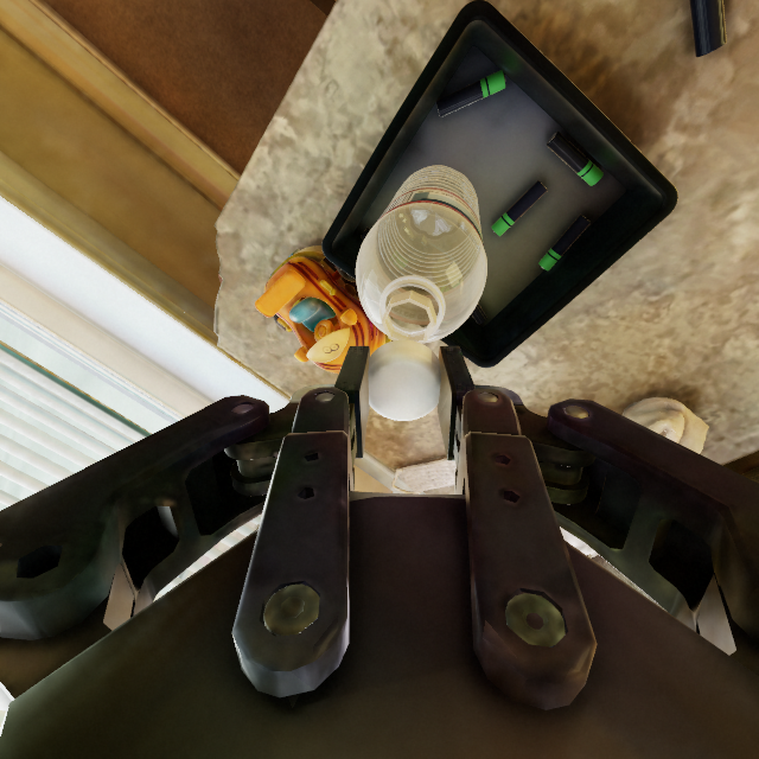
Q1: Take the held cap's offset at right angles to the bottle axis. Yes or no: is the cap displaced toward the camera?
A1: No
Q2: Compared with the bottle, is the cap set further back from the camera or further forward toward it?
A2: Further back
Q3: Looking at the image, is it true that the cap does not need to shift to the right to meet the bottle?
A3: Yes
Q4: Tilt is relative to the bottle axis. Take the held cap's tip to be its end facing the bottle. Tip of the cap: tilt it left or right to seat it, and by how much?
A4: Right by 7°
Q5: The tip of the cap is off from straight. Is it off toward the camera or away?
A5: away
